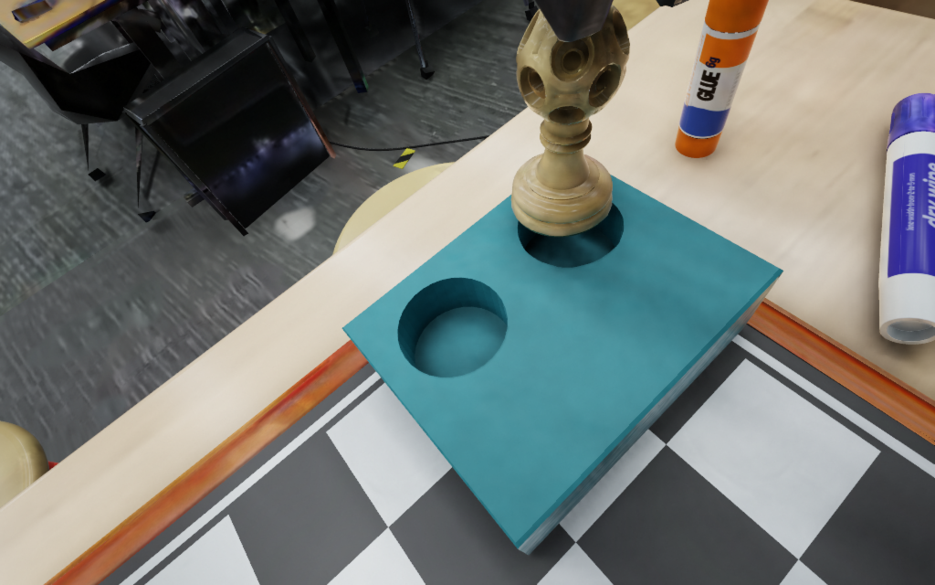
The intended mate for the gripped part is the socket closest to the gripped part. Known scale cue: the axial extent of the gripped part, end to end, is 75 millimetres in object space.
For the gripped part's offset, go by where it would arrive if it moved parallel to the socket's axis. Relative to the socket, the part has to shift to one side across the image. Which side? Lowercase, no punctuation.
right
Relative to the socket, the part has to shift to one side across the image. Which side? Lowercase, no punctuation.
right
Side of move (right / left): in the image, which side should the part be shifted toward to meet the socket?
Right
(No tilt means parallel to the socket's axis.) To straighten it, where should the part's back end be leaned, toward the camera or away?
It should be leaned toward the camera.
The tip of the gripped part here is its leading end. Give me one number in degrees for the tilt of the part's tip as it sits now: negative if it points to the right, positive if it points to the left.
+3°
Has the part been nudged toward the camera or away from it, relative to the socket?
Away from it
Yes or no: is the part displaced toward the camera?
No
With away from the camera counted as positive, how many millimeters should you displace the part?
-3.5 mm
